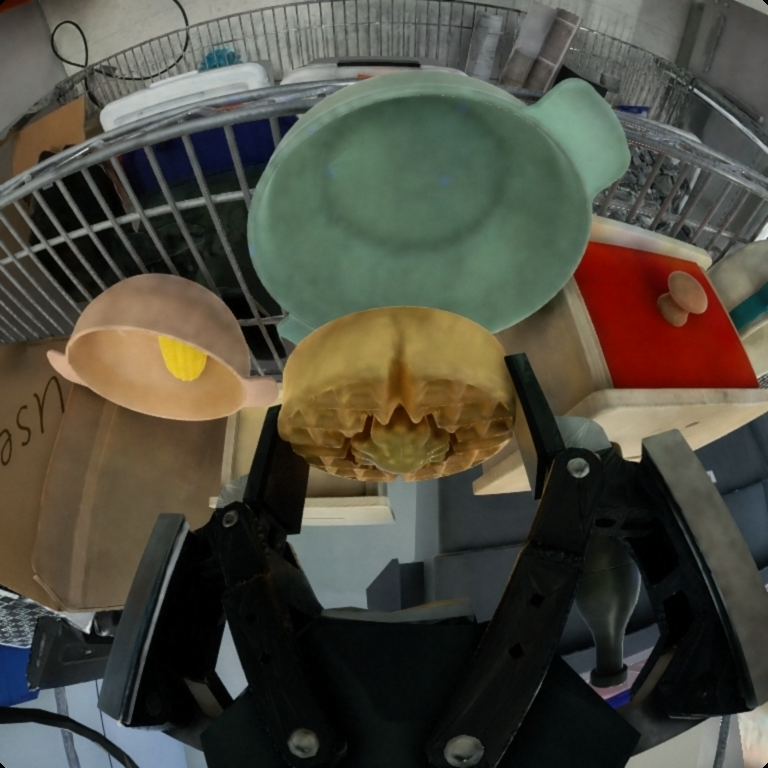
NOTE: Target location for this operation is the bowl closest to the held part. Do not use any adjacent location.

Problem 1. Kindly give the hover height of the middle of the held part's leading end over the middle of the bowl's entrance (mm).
37.0

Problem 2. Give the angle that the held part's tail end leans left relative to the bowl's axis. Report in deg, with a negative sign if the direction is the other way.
0

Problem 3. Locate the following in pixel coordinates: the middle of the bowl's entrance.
[424, 256]

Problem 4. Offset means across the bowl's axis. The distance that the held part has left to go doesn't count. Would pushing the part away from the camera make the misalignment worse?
Yes

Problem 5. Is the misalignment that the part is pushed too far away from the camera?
Yes

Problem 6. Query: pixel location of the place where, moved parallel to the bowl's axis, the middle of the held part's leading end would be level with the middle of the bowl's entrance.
[391, 296]

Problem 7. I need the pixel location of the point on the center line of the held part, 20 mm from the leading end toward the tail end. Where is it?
[399, 437]

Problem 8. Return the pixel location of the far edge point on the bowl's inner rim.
[428, 345]

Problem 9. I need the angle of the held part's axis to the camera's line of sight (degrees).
54

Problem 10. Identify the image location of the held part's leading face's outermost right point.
[504, 373]

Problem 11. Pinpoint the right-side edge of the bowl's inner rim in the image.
[580, 249]

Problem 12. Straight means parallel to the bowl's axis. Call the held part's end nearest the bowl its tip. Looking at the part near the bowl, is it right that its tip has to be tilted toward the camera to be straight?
Yes

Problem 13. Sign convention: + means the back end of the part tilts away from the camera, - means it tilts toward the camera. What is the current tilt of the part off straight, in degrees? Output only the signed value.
-9

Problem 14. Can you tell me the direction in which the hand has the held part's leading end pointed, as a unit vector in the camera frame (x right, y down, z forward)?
[-0.02, -0.81, 0.58]

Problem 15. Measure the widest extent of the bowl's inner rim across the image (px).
332

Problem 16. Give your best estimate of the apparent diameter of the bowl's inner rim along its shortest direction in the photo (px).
246

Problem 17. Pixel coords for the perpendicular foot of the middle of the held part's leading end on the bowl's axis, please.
[437, 348]

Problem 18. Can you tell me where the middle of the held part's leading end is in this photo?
[396, 383]

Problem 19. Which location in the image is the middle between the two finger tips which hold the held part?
[396, 387]

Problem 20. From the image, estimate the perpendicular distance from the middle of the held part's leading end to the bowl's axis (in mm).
23.8

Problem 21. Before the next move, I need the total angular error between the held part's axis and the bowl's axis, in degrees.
9
